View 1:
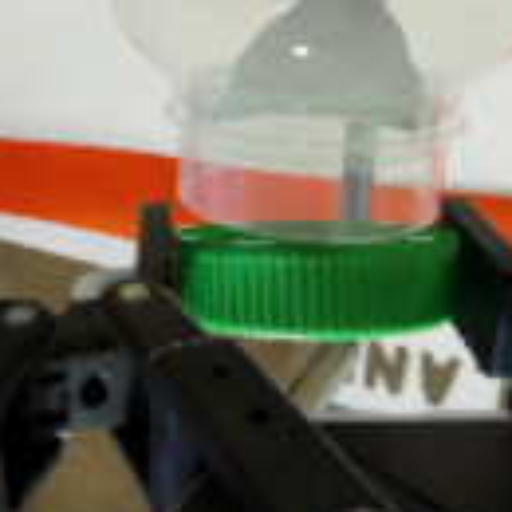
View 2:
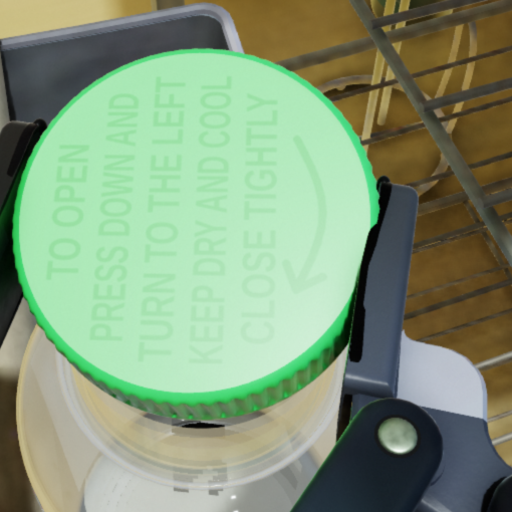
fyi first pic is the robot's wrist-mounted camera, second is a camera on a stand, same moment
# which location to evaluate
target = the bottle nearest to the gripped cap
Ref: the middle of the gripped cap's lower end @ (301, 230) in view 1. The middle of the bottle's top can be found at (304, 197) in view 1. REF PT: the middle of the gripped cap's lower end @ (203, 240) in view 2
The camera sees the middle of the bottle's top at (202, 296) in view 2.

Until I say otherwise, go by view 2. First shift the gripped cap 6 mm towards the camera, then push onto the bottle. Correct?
No. Swing the gripped cap's tail end 5° right and 16° away from the camera, pivoting on its leading end. Then make that move, and push it straight on.
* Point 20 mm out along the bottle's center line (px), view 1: (298, 289)
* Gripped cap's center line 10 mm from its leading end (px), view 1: (303, 277)
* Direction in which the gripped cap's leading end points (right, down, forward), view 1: [-0.02, -1.00, 0.02]
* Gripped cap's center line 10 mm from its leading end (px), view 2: (196, 224)
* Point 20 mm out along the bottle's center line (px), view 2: (200, 236)
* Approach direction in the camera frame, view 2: [0.01, 0.60, 0.80]
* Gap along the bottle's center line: 9 mm
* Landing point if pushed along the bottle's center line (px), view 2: (203, 267)
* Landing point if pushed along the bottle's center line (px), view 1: (304, 188)

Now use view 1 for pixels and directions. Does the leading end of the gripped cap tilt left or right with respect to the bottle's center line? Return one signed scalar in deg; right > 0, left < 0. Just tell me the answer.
-5

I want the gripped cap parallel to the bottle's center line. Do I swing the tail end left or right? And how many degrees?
5° left
